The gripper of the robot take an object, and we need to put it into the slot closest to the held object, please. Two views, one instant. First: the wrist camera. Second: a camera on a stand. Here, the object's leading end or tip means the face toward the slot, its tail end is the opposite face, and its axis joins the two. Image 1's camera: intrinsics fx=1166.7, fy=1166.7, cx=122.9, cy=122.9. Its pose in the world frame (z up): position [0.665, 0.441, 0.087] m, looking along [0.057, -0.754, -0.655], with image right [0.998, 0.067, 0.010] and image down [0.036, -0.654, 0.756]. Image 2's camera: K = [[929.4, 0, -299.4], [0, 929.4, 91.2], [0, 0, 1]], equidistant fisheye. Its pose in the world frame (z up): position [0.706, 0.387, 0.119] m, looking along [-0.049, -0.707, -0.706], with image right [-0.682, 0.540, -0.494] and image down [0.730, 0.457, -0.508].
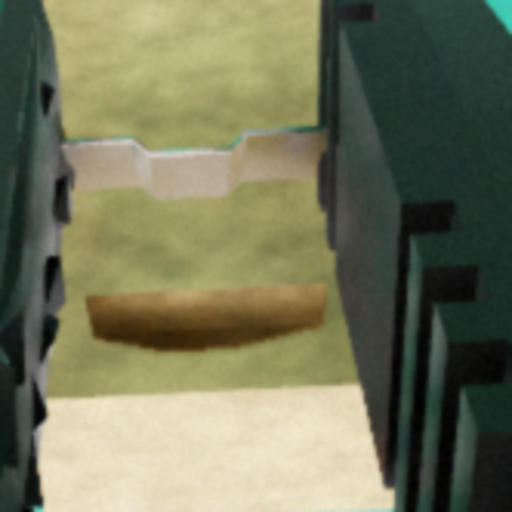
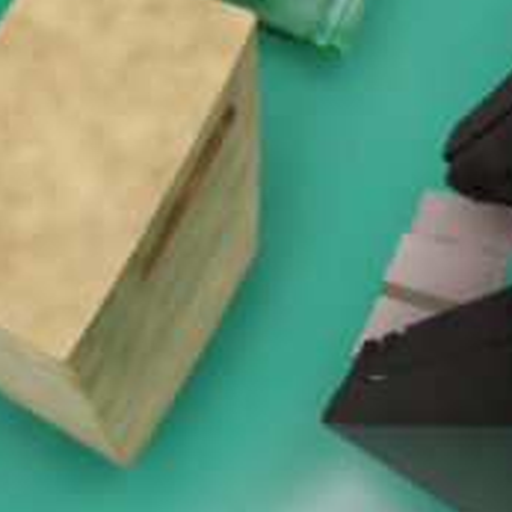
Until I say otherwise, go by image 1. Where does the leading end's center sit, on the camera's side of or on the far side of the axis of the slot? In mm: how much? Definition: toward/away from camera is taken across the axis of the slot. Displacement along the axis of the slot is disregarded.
1.7 mm to the camera's side
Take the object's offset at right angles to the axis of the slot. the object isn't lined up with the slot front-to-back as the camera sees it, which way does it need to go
back, away from the camera
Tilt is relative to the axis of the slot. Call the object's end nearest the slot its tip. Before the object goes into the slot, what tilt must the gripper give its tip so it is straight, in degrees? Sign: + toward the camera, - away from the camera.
+23°
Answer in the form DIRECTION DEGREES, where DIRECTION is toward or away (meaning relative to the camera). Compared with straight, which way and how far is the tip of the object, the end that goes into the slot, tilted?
away 23
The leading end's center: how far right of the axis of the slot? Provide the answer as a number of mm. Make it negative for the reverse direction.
0.1
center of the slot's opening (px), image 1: (207, 319)
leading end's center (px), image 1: (201, 173)
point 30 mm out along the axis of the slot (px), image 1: (193, 58)
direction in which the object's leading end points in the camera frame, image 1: [0.06, 0.30, 0.95]
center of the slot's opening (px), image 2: (191, 186)
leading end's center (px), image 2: (392, 272)
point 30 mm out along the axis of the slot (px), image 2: (478, 321)
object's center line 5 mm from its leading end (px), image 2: (442, 287)
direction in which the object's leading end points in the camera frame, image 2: [-0.39, -0.12, 0.91]
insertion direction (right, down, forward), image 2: [-0.64, -0.34, 0.69]
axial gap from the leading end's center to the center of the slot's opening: 20.9 mm
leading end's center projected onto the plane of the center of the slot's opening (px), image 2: (189, 178)
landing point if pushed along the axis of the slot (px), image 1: (209, 337)
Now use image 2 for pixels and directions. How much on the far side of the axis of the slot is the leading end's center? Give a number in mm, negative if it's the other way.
-1.6
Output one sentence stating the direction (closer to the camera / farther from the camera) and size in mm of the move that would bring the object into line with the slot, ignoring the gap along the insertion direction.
Move it 1.6 mm farther from the camera.
